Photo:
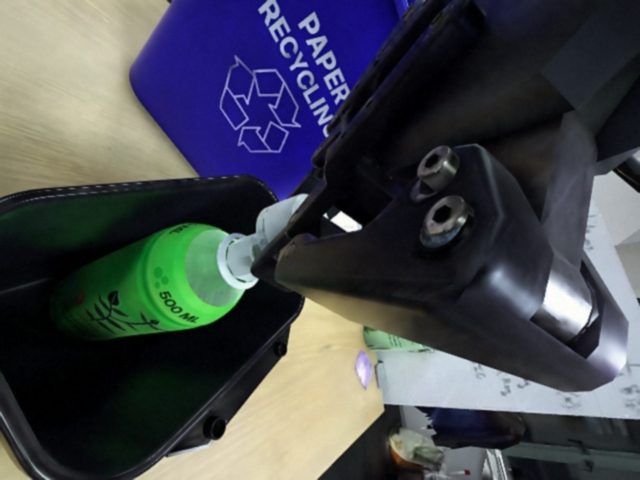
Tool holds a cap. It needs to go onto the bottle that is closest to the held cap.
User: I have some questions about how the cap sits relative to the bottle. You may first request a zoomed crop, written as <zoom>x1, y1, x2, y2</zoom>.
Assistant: <zoom>170, 170, 300, 300</zoom>
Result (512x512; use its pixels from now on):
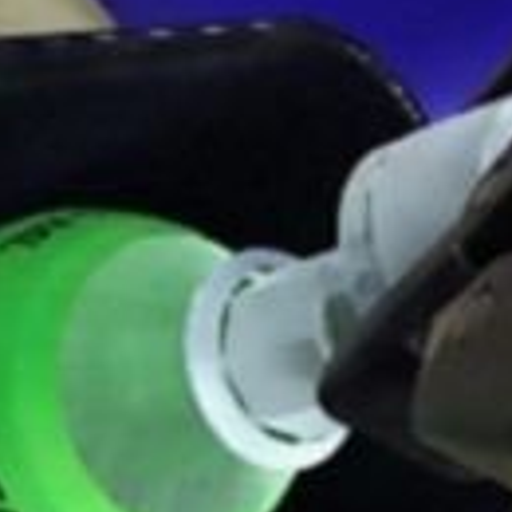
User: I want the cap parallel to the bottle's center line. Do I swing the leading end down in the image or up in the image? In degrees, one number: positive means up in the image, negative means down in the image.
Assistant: 1
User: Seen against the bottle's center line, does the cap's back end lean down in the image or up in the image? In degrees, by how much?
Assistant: 1° up
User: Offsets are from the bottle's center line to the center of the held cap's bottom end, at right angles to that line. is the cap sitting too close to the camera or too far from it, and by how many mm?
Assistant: too close to the camera, 9.2 mm
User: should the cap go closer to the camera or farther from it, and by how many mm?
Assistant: farther from the camera, 9.2 mm
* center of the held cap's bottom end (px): (428, 265)
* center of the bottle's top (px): (378, 329)
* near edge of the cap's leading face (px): (343, 288)
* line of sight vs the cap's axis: 51°
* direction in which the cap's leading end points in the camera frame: [-0.83, 0.24, 0.51]
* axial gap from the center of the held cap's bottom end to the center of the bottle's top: 18.1 mm
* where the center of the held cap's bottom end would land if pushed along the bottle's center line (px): (319, 300)
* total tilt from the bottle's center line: 1°
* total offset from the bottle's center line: 10.9 mm
